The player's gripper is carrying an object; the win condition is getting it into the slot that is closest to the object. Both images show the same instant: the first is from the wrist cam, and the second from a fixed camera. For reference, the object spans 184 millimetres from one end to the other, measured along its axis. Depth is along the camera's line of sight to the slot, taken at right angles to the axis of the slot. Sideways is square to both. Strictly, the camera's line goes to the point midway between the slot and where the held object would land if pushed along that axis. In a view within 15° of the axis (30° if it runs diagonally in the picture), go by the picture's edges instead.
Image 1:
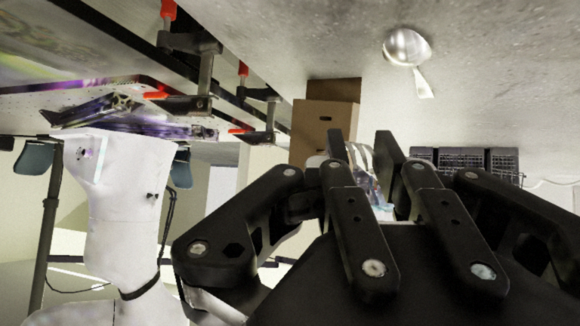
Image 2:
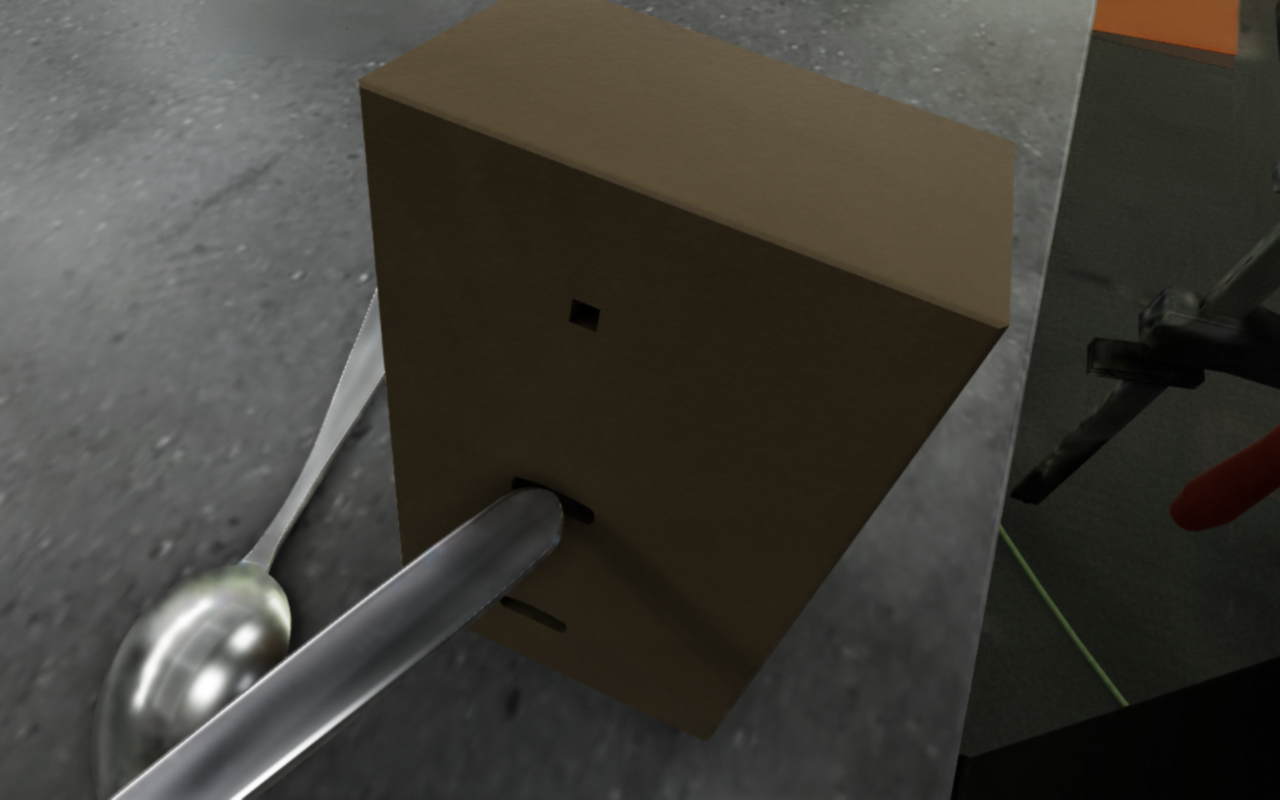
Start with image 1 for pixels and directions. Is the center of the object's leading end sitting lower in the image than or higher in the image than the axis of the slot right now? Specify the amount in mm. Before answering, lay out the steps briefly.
Leading end at (321, 153), slot at (322, 151)
Gap along the axis ≈ 1.1 mm
Pushed straight in, it lands at (321, 153)
Its miss has a component of 1.7 px down in the image
Scale that way ≈ 0.95 px/mm
Offset = 1.7 / 0.95 = 1.8 mm
So: lower, 1.8 mm
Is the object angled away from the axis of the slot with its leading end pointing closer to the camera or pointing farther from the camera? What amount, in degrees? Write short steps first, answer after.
Leading end at (321, 153)
50 mm back along its center line: (327, 151)
If it were straight, that would be at (305, 158)
The difference has a component of 21.5 px closer to the camera
At about 1.05 px/mm, that's 21.5 / 1.05 = 20.5 mm
Its back end leans asin(20.5 / 50) = 24° that way, so its leading end points farther from the camera
So: farther, 24°
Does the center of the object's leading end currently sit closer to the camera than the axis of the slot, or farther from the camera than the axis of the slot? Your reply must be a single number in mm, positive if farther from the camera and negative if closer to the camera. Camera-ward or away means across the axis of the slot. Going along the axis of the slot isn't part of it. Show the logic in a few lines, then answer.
Image 1: leading end at (321, 153), slot at (322, 151)
Image 2: leading end at (555, 497), slot at (552, 499)
Let g be the gap along the axis, d the offset away from image 1's camera, and s the offset downward in image 1
s ≈ 1.8 mm
In image 1 it looks 1.8 mm out along the axis: 0.29 g + 0.96 d - 0.01 s = 1.8
In image 2 it looks -0.4 mm out along the axis: 0.84 g - 0.32 d - 0.45 s = -0.4
Solving: g = 1.1 mm, d = 1.6 mm
So: 1.6
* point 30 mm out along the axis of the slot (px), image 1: (313, 154)
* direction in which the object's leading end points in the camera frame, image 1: [-0.02, 0.01, 1.00]
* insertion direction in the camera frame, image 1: [0.38, -0.12, 0.92]
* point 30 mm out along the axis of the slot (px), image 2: (438, 690)
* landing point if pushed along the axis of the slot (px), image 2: (558, 492)
